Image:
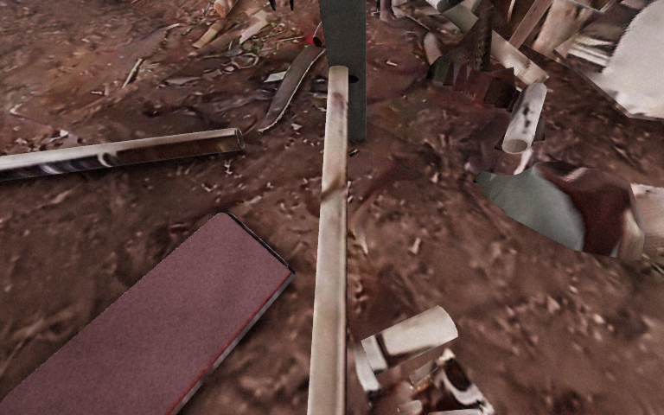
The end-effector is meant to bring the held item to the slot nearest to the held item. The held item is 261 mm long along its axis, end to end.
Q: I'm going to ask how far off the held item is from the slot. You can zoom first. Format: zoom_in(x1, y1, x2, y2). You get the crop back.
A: zoom_in(260, 40, 360, 140)
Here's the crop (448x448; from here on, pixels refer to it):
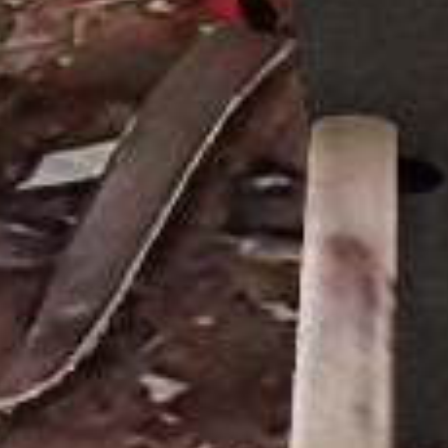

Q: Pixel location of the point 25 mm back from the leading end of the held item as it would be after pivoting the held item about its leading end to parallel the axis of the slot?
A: (350, 226)

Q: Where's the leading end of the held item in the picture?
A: (353, 127)

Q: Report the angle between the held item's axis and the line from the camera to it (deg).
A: 32 degrees

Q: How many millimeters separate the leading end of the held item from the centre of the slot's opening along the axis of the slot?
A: 1.1 mm

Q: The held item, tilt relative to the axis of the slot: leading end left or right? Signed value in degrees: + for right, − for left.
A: 0

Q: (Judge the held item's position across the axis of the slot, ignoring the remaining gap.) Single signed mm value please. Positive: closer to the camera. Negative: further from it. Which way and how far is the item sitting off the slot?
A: 9.3

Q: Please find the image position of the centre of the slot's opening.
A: (396, 175)

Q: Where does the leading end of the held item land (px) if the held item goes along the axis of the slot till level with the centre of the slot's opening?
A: (353, 123)
